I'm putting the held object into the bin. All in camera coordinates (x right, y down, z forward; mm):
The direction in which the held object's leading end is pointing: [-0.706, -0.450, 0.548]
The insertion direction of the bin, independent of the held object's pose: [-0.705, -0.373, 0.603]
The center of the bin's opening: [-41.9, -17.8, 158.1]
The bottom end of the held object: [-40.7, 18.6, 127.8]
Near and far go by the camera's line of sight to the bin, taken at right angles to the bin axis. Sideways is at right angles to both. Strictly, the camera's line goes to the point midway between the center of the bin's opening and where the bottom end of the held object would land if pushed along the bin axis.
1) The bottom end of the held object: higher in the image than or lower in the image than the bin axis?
lower
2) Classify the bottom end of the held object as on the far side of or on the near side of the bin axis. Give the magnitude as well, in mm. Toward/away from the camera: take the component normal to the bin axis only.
6.4 mm to the near side
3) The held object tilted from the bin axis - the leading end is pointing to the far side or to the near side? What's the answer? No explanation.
near side
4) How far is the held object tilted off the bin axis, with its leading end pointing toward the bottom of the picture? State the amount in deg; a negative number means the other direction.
-3
